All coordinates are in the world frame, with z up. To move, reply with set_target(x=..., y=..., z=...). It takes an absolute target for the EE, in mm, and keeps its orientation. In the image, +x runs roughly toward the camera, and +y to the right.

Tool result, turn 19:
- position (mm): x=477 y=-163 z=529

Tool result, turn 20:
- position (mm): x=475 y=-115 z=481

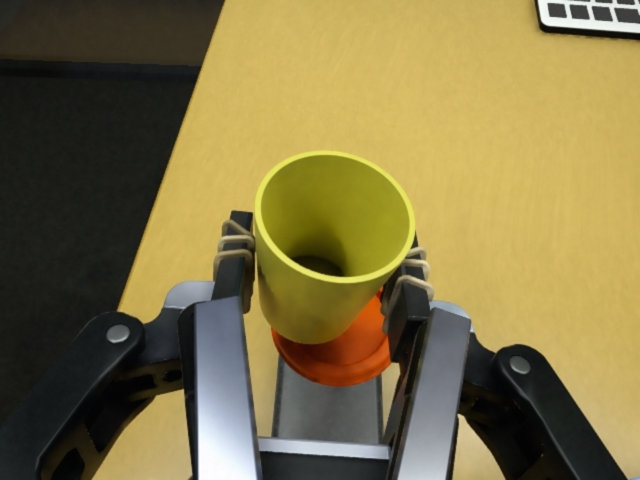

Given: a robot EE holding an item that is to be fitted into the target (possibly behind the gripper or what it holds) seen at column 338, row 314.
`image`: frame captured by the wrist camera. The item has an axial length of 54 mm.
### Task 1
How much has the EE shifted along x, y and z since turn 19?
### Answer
x=-2 y=48 z=-48
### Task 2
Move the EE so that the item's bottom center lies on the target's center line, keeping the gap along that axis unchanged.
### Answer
set_target(x=477, y=-104, z=481)
